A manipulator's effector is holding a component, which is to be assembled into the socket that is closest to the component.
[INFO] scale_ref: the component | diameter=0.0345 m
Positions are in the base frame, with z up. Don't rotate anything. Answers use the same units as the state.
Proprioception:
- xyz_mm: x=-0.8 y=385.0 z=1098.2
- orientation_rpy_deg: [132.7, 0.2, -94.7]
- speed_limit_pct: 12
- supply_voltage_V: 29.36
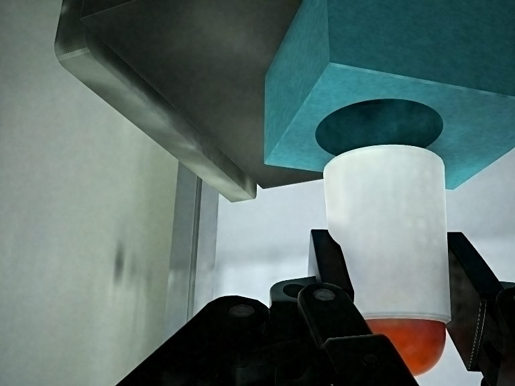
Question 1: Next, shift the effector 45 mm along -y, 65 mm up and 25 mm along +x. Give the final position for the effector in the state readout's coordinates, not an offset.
x=24.2 y=340.0 z=1163.2

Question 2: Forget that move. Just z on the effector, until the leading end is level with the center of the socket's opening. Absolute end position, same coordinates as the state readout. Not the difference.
x=-0.8 y=385.0 z=1087.3
